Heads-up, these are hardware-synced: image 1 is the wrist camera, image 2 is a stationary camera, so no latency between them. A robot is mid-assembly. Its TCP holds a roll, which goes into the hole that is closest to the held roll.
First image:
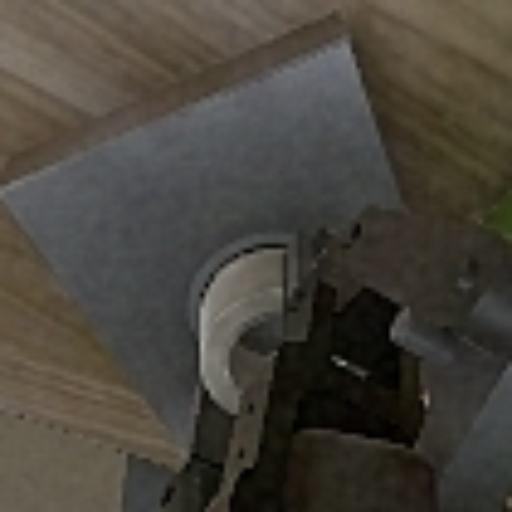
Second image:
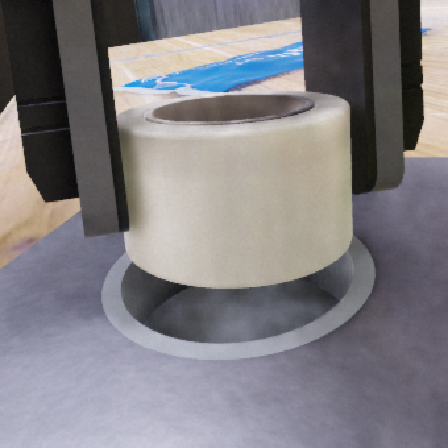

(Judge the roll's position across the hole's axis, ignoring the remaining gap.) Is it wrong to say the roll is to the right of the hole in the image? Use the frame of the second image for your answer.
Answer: No

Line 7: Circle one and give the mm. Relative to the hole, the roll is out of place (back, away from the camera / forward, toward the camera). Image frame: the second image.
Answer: Back, away from the camera, 1.5 mm

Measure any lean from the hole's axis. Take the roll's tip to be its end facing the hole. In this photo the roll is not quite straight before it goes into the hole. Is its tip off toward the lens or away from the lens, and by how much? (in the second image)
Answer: Toward the lens, 3°

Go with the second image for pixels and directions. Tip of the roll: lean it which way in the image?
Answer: Right

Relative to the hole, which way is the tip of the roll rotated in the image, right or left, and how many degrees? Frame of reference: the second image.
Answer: Left, 3 degrees
